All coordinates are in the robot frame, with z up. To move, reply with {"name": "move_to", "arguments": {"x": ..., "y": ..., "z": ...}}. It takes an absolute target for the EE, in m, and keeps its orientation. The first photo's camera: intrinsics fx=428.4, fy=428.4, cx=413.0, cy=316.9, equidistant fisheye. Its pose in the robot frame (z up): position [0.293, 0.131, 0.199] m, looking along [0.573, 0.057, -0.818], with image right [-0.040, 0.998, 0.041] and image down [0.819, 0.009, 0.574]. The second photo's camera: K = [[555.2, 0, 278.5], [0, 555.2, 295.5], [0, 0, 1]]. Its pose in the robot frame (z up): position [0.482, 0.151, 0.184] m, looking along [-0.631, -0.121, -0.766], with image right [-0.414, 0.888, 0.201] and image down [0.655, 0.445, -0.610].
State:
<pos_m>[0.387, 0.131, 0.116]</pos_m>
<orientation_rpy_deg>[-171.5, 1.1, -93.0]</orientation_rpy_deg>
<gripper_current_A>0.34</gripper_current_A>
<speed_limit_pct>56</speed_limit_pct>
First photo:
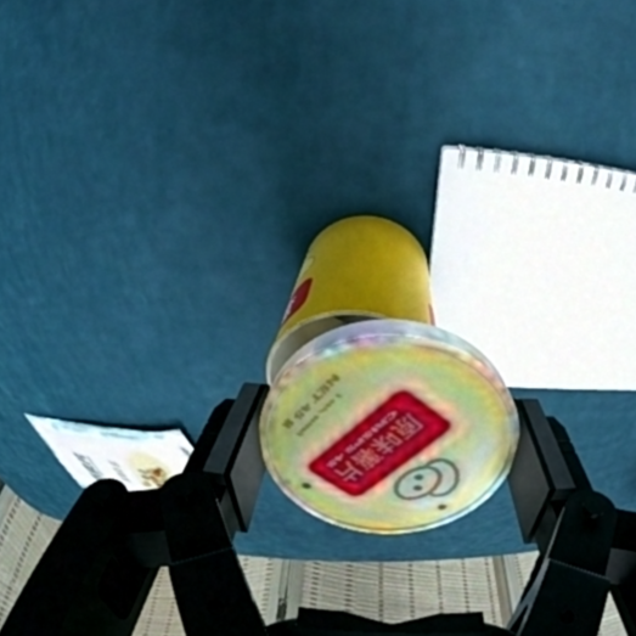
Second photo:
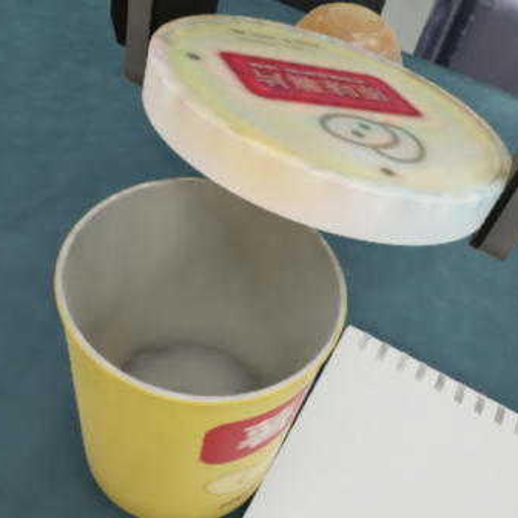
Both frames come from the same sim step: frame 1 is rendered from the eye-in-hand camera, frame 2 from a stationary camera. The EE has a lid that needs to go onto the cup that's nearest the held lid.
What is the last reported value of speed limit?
56%
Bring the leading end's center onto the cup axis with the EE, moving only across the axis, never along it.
{"name": "move_to", "arguments": {"x": 0.403, "y": 0.118, "z": 0.116}}
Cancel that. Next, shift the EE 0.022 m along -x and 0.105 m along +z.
{"name": "move_to", "arguments": {"x": 0.365, "y": 0.131, "z": 0.221}}
